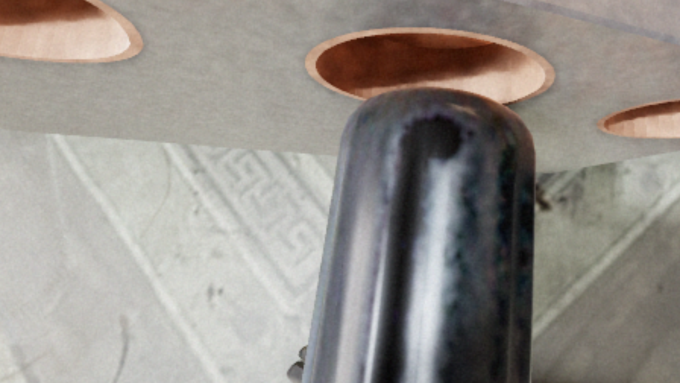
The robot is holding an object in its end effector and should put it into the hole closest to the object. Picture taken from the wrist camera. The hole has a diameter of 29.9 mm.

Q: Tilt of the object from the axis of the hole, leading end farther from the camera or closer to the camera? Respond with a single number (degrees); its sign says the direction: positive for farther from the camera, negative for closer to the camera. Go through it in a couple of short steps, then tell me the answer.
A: If it were straight, the object would be seen about 75° from end-on
It's seen about 73° from end-on
Its tail end leans 75 - 73 = 2° closer to the camera, so its leading end points farther from the camera
Answer: 2

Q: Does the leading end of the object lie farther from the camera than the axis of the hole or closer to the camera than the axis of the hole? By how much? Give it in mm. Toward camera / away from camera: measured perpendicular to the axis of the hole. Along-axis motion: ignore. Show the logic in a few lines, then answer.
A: Leading end at (443, 106), hole at (432, 80)
Gap along the axis ≈ 1.2 mm
Pushed straight in, it lands at (444, 98)
Its miss has a component of 18.2 px farther from the camera
Scale that way ≈ 2.06 px/mm
Offset = 18.2 / 2.06 = 8.8 mm
Answer: Farther, 8.8 mm

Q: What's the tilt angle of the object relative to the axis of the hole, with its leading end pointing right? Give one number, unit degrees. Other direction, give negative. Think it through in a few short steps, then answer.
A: Leading end at (443, 106)
30 mm back along its center line: (421, 317)
If it were straight, that would be at (436, 316)
The difference has a component of 14.6 px left
At about 7.37 px/mm, that's 14.6 / 7.37 = 2.0 mm
Its tail end leans asin(2.0 / 30) = 4° that way, so its leading end points right
Answer: 4

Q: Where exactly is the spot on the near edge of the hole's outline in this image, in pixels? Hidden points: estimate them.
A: (432, 32)

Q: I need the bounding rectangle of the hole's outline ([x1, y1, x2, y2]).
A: [315, 32, 544, 108]
